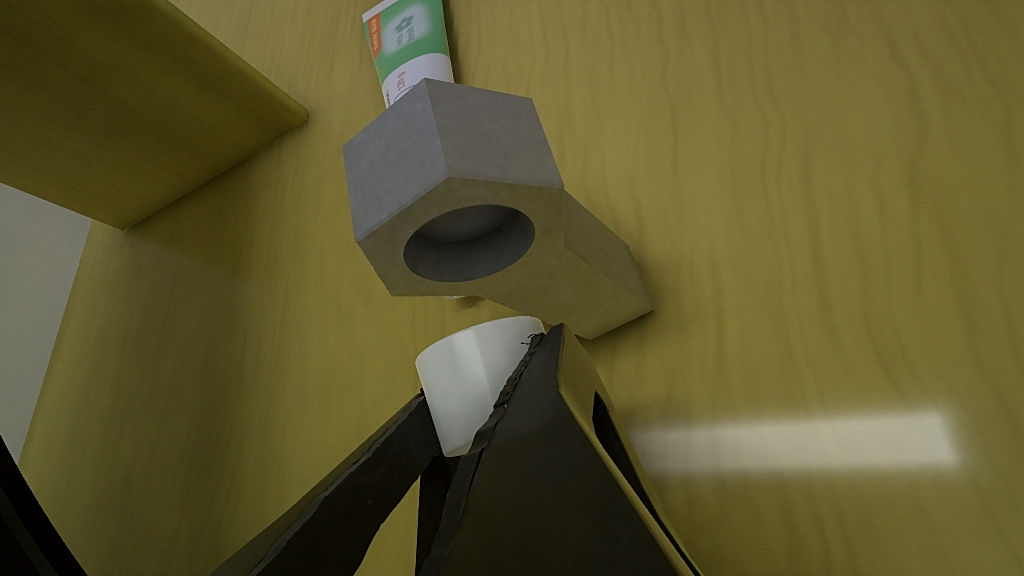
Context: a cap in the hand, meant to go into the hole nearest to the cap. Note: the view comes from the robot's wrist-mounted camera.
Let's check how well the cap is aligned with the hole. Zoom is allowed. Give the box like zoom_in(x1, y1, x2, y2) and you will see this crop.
zoom_in(350, 200, 650, 500)
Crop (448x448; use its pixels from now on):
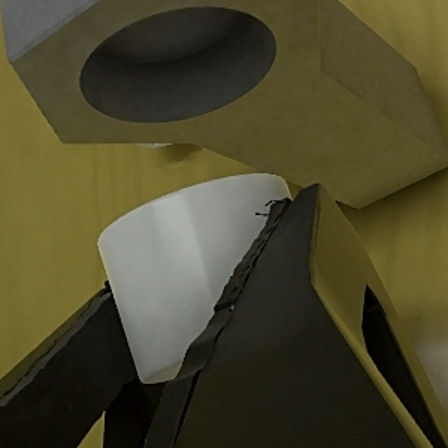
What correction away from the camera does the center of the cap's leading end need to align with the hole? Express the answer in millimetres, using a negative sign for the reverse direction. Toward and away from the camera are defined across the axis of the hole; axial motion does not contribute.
-5
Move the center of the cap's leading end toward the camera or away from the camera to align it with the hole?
toward
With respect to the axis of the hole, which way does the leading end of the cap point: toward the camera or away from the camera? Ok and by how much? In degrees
toward, 8 degrees
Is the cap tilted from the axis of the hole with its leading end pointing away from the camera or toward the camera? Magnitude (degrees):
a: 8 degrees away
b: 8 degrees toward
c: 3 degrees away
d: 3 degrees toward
b
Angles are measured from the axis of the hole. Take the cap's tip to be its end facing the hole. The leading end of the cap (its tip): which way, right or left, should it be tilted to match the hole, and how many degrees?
Right, 4°
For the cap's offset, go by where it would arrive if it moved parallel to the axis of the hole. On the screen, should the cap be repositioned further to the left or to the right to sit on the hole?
It should be repositioned further to the right.
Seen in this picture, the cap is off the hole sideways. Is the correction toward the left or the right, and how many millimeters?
Toward the right, 3 mm
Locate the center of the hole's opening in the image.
[180, 70]
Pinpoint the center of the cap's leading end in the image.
[193, 213]
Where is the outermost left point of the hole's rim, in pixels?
[82, 93]
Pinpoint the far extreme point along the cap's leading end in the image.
[198, 235]
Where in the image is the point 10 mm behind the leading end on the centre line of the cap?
[217, 287]
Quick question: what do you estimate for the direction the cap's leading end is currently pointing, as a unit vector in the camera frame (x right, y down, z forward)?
[-0.32, -0.89, 0.33]
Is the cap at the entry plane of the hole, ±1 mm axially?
no
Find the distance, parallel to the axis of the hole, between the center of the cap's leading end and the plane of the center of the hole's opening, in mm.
18 mm
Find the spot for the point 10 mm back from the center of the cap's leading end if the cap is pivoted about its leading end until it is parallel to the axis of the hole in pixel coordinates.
[210, 286]
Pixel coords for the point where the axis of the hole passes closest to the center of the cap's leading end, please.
[210, 192]
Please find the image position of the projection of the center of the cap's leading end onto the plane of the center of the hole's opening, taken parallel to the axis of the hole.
[164, 95]
